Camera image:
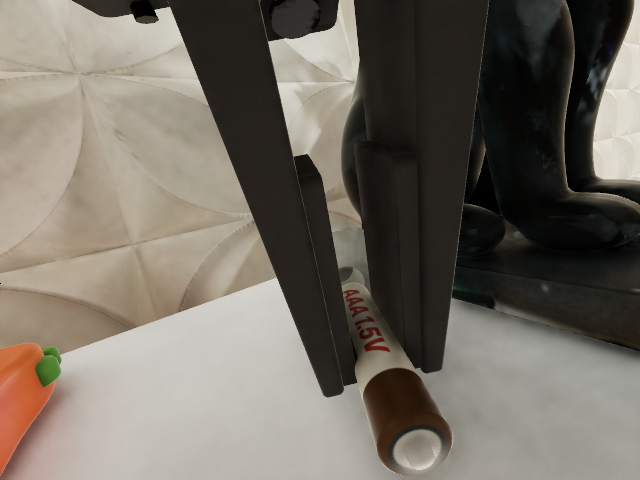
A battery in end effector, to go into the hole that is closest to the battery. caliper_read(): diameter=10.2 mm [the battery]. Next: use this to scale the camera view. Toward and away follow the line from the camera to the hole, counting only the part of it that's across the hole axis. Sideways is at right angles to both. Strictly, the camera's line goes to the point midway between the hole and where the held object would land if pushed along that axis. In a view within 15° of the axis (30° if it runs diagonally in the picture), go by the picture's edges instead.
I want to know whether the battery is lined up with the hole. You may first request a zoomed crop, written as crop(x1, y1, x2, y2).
crop(240, 210, 410, 380)
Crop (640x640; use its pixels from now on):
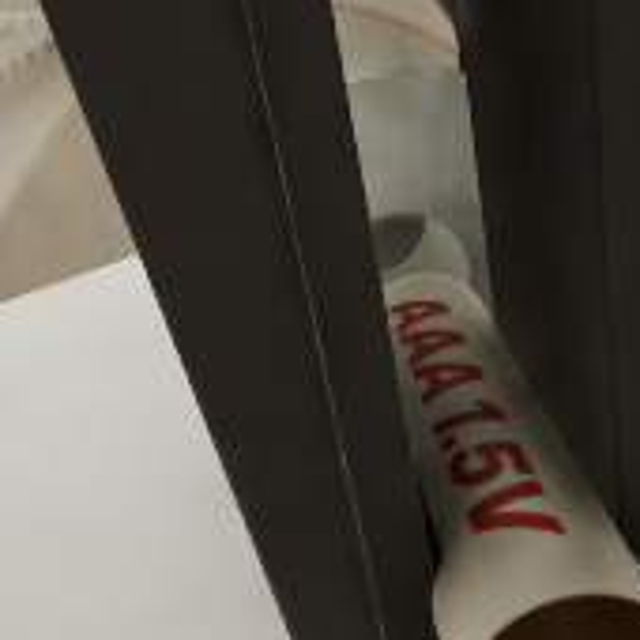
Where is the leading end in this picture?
(421, 332)
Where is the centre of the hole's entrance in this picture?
(402, 278)
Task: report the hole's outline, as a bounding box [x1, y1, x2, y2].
[336, 212, 469, 342]
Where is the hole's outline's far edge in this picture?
(433, 333)
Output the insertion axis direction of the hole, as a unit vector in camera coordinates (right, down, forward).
[-0.08, -0.16, 0.98]
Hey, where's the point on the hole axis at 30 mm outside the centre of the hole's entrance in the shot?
(503, 457)
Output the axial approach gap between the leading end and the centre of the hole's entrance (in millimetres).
7.8
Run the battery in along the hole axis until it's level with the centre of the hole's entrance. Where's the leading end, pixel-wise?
(403, 297)
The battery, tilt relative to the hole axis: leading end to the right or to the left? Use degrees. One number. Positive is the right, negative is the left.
2
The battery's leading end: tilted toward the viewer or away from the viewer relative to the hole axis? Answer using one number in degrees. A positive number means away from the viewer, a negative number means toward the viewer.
-4
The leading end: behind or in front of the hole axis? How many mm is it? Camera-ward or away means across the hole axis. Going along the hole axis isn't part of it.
1.5 mm behind
